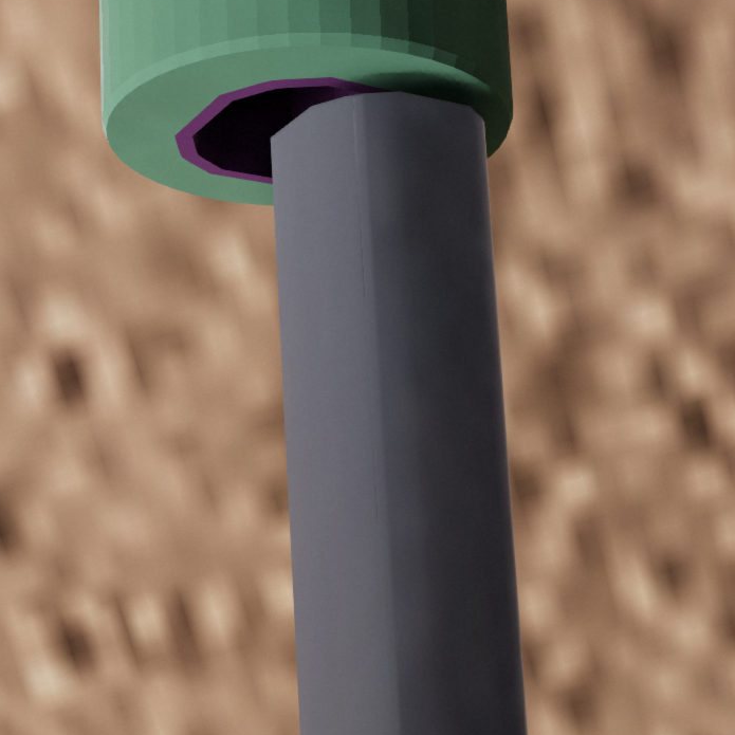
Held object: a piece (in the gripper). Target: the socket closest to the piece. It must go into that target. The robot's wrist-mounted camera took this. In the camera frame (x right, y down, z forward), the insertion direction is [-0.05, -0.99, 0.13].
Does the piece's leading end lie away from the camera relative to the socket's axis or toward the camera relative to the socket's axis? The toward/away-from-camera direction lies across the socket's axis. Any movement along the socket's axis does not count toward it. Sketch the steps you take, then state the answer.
Leading end at (376,138), socket at (310,138)
Gap along the axis ≈ 1.4 mm
Pushed straight in, it lands at (375,114)
Its miss has a component of 20.6 px toward the camera
Scale that way ≈ 6.77 px/mm
Offset = 20.6 / 6.77 = 3.0 mm
So: Toward

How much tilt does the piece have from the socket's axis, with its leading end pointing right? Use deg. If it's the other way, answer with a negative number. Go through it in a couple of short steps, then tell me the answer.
Leading end at (376,138)
30 mm back along its center line: (408,660)
If it were straight, that would be at (402,660)
The difference has a component of 5.8 px right
At about 18.18 px/mm, that's 5.8 / 18.18 = 0.3 mm
Its back end leans asin(0.3 / 30) = 1° that way, so its leading end points left
So: -1

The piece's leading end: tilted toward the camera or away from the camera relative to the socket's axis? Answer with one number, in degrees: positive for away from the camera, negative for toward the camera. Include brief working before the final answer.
Leading end at (376,138)
30 mm back along its center line: (408,660)
If it were straight, that would be at (402,660)
The difference has a component of 0.2 px away from the camera
At about 0.57 px/mm, that's 0.2 / 0.57 = 0.4 mm
Its back end leans asin(0.4 / 30) = 1° that way, so its leading end points toward the camera
So: -1

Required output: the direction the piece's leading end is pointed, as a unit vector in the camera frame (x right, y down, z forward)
[-0.06, -0.99, 0.12]
